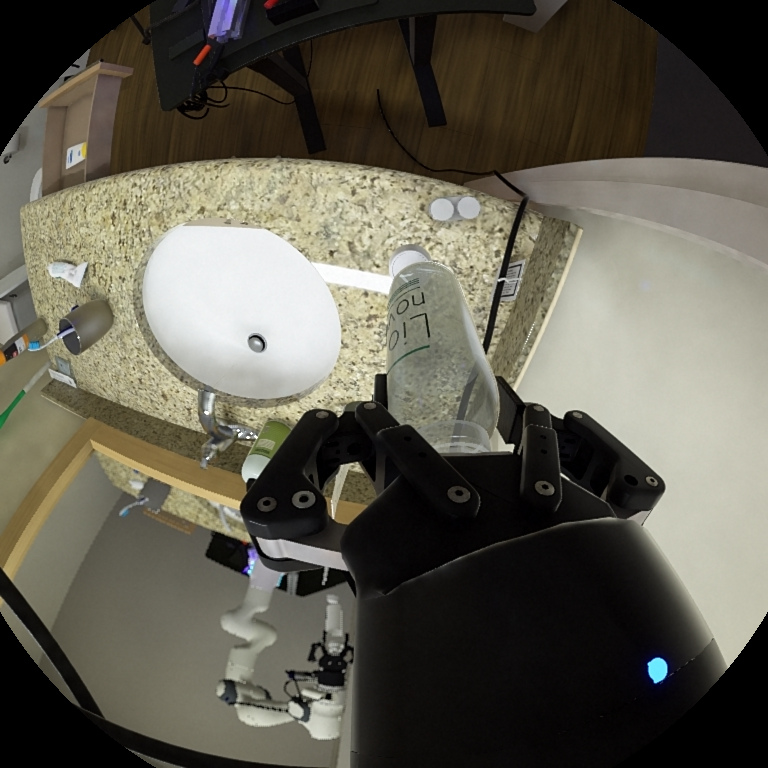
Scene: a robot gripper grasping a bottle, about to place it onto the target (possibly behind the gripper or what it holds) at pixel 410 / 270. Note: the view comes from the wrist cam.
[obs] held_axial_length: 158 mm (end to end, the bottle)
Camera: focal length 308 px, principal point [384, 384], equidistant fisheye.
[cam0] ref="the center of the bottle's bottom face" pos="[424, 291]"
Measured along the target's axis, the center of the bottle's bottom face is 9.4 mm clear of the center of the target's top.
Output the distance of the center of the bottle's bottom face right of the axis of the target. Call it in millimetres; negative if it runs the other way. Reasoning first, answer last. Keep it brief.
Leading end at [424, 291], target at [410, 270]
Gap along the axis ≈ 9.4 mm
Pushed straight on, it lands at [424, 288]
Its miss has a component of 12.2 px right
Scale that way ≈ 1.26 px/mm
Offset = 12.2 / 1.26 = 9.7 mm
So: 9.7
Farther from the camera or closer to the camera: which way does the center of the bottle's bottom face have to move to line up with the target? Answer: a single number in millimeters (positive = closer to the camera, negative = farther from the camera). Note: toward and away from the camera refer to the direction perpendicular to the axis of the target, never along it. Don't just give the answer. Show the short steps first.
Leading end at [424, 291], target at [410, 270]
Gap along the axis ≈ 9.4 mm
Pushed straight on, it lands at [424, 288]
Its miss has a component of 18.9 px farther from the camera
Scale that way ≈ 1.2 px/mm
Offset = 18.9 / 1.2 = 15.8 mm
So: 15.8
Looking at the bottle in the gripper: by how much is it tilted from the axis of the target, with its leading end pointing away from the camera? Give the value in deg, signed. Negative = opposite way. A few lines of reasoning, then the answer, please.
If it were straight, the bottle would be seen about 17° from end-on
It's seen about 32° from end-on
Its tail end leans 32 - 17 = 15° farther from the camera, so its leading end points closer to the camera
So: -15
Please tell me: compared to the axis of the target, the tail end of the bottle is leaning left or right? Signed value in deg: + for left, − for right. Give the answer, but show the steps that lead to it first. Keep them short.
Leading end at [424, 291]
50 mm back along its center line: [431, 332]
If it were straight, that would be at [427, 315]
The difference has a component of 3.0 px right
At about 1.56 px/mm, that's 3.0 / 1.56 = 1.9 mm
Its tail end leans asin(1.9 / 50) = 2° that way, so its leading end points left
So: -2
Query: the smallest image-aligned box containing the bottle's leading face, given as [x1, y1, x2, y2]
[389, 260, 459, 319]
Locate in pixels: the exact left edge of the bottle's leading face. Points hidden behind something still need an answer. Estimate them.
[389, 294]
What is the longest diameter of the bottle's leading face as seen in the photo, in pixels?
70 px
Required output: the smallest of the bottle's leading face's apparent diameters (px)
59 px
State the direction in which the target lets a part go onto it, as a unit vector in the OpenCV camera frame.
[0.08, -0.57, 0.82]
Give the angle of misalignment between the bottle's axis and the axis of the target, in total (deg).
15 degrees
